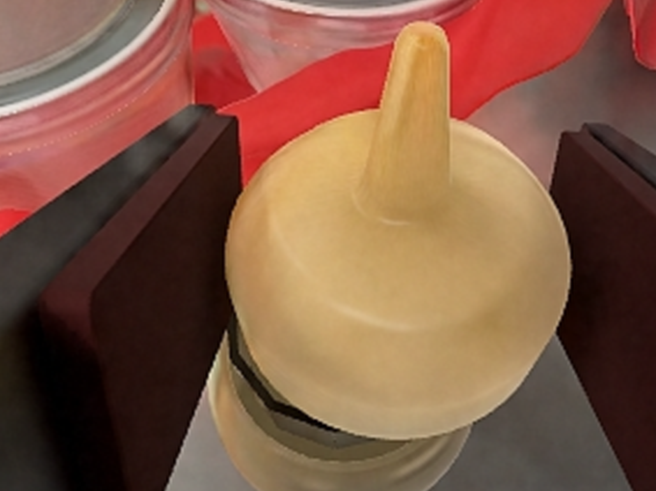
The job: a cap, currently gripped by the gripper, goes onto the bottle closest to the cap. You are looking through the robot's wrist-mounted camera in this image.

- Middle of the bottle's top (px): (346, 305)
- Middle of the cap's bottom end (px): (393, 287)
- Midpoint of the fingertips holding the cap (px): (395, 204)
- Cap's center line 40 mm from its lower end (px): (422, 42)
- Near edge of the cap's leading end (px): (388, 443)
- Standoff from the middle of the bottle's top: 7.5 mm
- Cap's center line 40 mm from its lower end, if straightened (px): (425, 74)
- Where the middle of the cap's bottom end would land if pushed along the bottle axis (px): (390, 308)
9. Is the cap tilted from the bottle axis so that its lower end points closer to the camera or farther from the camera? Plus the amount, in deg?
Closer, 6°
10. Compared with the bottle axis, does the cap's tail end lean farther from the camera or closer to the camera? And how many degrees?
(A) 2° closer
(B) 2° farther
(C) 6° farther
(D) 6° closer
C
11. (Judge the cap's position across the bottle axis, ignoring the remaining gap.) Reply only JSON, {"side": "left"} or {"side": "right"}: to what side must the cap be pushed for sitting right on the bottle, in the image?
{"side": "left"}
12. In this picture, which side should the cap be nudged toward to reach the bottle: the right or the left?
It should be nudged toward the left.
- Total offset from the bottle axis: 6.7 mm
